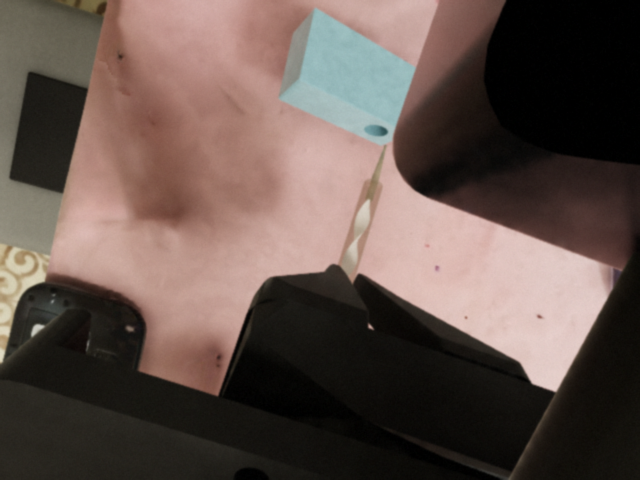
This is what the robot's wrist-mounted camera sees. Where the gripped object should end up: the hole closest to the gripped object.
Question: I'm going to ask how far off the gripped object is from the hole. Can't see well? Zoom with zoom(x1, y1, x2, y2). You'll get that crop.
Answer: zoom(350, 110, 460, 220)
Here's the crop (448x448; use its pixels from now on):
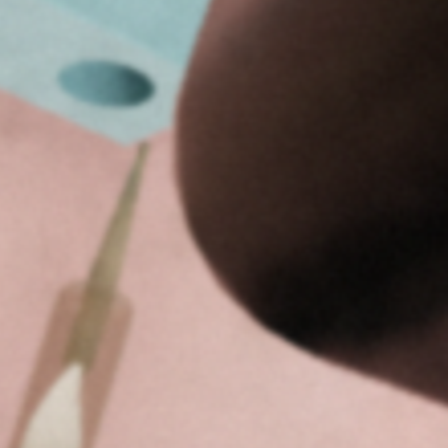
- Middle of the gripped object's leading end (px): (145, 143)
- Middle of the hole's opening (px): (105, 84)
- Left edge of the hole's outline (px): (57, 77)
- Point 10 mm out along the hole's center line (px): (89, 180)
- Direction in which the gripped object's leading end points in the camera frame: [0.31, -0.92, 0.23]
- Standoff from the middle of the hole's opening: 4 mm
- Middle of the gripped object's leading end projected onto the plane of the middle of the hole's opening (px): (152, 103)

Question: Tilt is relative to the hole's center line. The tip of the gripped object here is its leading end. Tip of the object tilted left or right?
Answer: Right

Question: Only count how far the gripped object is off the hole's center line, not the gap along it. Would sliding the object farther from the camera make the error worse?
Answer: Yes

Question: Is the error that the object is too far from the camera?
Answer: Yes

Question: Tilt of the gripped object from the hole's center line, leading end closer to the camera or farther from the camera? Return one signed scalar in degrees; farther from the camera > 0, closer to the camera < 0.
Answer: 4
